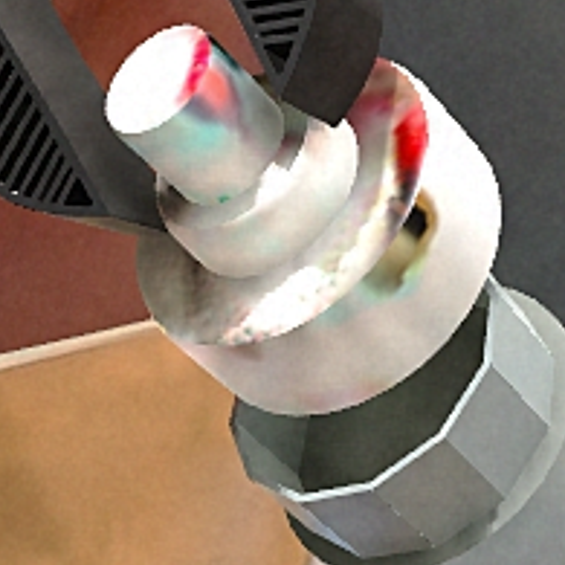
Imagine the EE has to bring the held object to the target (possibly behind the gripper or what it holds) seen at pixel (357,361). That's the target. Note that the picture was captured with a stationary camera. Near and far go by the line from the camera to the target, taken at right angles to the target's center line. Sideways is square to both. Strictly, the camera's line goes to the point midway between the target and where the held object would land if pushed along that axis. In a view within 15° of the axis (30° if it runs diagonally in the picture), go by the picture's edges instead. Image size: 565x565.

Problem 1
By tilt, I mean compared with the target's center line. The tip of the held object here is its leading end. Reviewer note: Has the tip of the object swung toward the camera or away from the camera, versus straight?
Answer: The tip has swung 7° away from the camera.

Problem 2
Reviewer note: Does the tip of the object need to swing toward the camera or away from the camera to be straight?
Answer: The tip needs to swing 7° toward the camera.

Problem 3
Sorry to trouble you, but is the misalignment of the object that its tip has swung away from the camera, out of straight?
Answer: Yes

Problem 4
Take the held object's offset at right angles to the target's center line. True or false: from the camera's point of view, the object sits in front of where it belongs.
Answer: False

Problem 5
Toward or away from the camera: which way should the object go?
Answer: Toward the camera

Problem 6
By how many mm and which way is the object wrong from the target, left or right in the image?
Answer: 10.5 mm right

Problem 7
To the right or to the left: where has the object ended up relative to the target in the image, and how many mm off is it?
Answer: To the right, 10.5 mm
